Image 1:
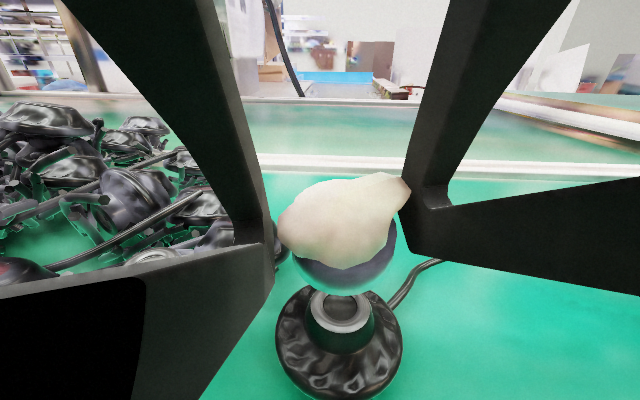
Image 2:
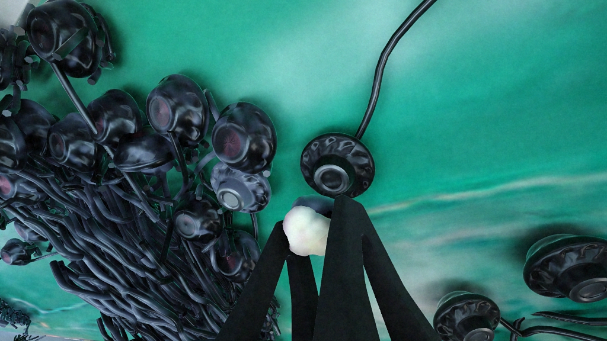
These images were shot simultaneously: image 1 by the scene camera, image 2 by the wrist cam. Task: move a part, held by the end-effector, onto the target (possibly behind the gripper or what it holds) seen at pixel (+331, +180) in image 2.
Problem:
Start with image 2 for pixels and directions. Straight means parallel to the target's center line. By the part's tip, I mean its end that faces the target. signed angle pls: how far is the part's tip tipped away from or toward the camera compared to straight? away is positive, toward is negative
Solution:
-11.5°

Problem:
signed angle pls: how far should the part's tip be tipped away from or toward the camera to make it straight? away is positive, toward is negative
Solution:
+11.5°

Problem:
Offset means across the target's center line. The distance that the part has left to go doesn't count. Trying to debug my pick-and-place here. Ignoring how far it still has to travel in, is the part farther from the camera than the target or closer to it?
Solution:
Farther

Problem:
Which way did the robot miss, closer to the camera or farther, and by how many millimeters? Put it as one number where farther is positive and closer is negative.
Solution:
+2.1 mm

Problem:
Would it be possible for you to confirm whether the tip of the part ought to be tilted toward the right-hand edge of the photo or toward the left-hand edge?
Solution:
It ought to be tilted toward the right-hand edge.

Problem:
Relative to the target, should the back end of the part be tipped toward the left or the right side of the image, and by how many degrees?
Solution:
Toward the left side, 7.2 degrees

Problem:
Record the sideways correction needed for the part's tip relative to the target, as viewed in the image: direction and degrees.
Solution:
Right, 7.2°
